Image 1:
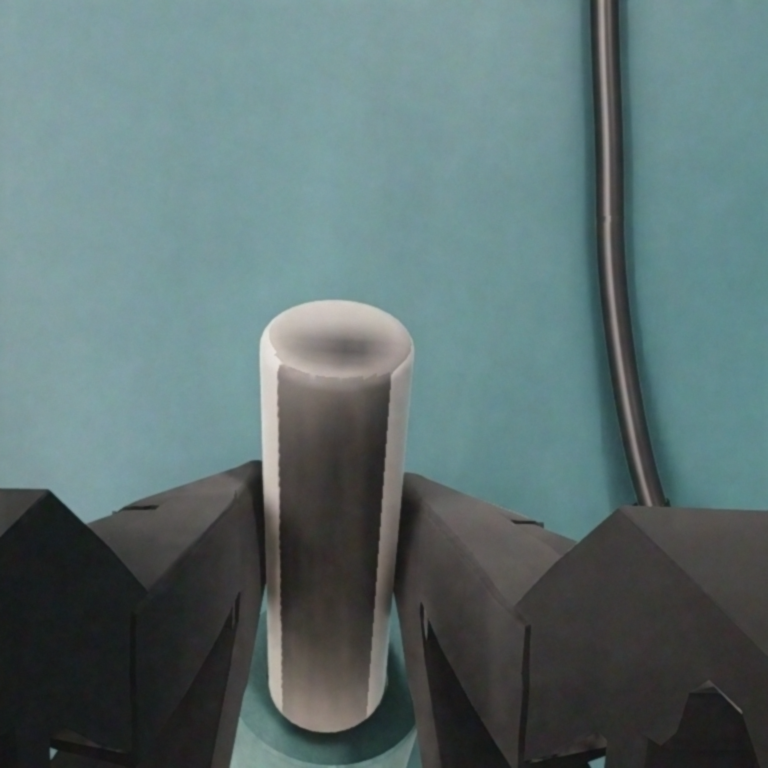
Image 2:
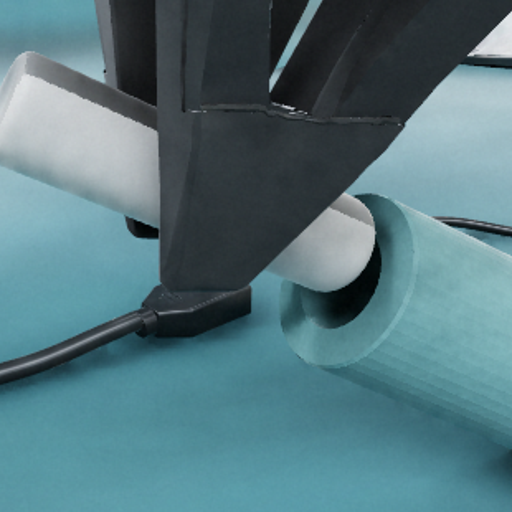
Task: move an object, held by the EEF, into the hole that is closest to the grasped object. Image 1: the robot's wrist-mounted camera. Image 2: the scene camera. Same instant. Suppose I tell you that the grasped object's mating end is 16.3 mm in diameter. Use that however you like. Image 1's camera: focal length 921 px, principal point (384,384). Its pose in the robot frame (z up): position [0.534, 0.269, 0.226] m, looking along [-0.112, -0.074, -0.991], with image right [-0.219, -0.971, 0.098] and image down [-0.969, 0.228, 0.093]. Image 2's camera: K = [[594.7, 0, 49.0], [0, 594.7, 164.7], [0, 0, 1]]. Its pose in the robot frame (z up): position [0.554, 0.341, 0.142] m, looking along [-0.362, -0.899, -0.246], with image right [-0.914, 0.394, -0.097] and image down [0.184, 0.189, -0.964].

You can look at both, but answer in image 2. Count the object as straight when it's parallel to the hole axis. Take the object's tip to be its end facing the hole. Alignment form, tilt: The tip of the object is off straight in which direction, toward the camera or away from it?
The tip is off straight by 6° away from the camera.

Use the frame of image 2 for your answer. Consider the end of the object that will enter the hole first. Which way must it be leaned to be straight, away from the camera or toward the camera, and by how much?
Toward the camera, 6°

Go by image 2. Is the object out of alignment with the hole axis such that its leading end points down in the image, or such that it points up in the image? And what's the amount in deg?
Up, 1°

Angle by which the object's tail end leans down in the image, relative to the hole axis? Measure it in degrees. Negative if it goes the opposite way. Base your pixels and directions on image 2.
+1

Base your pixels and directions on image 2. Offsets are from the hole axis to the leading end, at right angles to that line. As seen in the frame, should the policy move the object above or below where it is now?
Below

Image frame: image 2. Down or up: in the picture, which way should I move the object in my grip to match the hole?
down

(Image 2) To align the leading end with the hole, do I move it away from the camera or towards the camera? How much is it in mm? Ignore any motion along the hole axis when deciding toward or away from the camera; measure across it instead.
Away, 1 mm
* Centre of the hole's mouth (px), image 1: (327,673)
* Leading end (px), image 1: (326,687)
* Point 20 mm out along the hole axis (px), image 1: (347,580)
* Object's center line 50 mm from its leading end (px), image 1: (339,400)
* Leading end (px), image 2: (338,246)
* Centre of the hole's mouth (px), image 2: (338,276)
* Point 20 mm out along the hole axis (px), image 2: (232,228)
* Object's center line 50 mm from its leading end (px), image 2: (57,126)
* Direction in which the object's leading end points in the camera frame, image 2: [0.90, 0.37, 0.24]
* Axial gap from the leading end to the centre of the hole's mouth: 3 mm
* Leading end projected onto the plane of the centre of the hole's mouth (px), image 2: (353,253)
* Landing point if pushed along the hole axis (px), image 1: (324,700)
